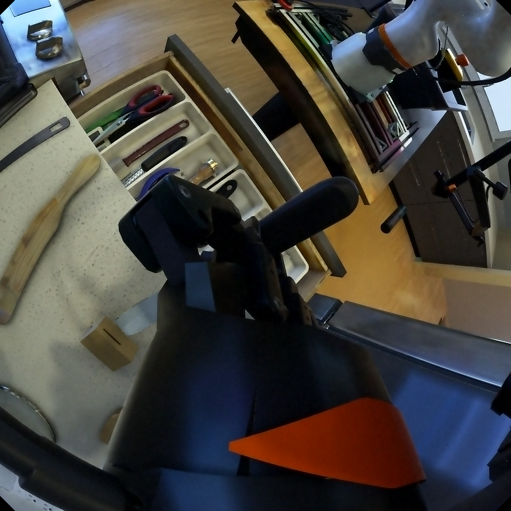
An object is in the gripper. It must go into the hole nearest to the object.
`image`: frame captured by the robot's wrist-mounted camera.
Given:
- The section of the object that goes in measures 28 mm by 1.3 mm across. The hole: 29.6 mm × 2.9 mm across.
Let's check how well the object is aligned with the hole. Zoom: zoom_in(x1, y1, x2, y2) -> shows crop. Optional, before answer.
zoom_in(80, 280, 180, 380)
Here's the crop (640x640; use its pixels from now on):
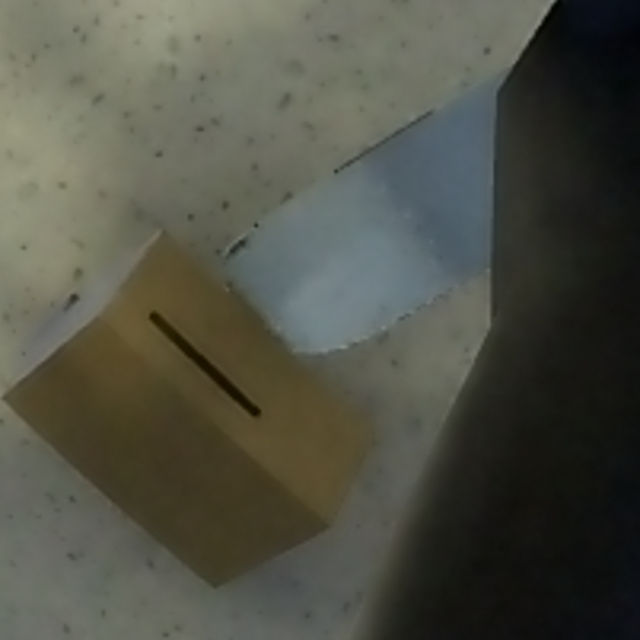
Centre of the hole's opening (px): x=205, y=366
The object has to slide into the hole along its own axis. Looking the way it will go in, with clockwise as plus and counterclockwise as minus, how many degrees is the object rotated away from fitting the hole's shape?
+4.3°
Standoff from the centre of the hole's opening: 16.9 mm
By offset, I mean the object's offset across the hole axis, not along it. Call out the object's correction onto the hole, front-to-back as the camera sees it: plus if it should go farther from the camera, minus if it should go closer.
-2.3 mm
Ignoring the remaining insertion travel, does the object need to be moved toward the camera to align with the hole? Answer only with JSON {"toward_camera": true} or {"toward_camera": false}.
{"toward_camera": true}
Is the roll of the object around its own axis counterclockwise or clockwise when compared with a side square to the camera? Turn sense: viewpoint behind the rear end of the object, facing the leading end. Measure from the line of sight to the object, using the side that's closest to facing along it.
Counterclockwise
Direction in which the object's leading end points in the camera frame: [-0.81, 0.48, 0.34]
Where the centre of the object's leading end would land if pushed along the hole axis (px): x=206, y=351
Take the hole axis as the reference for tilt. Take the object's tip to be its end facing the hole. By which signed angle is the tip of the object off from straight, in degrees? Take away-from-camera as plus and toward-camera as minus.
+7.2°
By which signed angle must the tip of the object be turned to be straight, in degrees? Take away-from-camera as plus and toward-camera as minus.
-7.2°
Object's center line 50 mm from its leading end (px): x=385, y=231
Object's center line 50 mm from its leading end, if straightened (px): x=402, y=209
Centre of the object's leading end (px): x=249, y=319
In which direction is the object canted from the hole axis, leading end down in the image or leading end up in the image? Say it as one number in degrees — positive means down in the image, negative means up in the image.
-1.5
